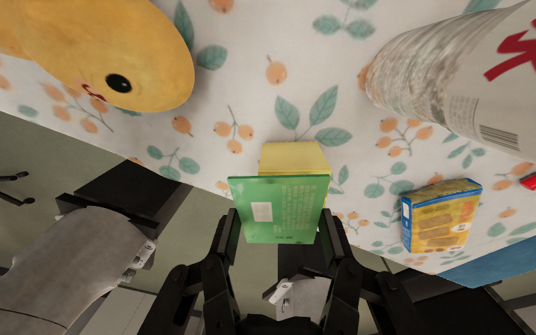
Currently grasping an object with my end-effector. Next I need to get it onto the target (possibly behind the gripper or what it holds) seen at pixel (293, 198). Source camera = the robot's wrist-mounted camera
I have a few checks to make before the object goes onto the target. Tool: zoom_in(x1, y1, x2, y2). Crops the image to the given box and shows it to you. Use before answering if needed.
zoom_in(210, 50, 400, 240)
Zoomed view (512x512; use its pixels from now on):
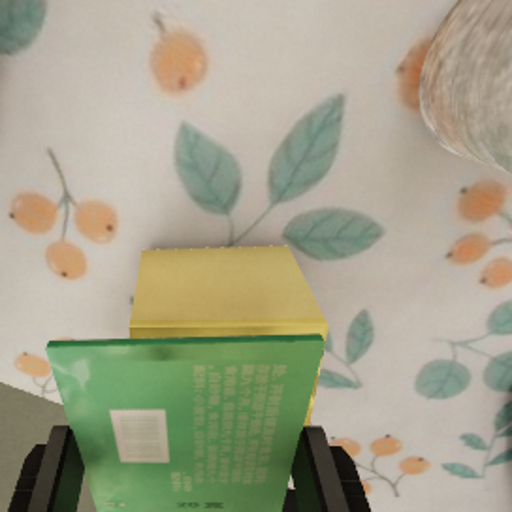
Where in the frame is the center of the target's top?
[224, 399]
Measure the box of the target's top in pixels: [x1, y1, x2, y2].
[127, 324, 330, 458]
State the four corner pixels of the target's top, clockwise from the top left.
[127, 327], [330, 324], [303, 458], [141, 457]
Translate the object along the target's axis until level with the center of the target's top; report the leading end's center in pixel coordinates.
[184, 376]
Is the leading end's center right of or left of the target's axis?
Left
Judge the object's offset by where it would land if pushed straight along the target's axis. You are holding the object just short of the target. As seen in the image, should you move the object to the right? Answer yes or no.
Yes
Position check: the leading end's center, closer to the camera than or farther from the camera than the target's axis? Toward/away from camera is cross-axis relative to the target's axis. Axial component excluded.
Closer
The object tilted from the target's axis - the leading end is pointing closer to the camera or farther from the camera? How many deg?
Closer, 7 deg
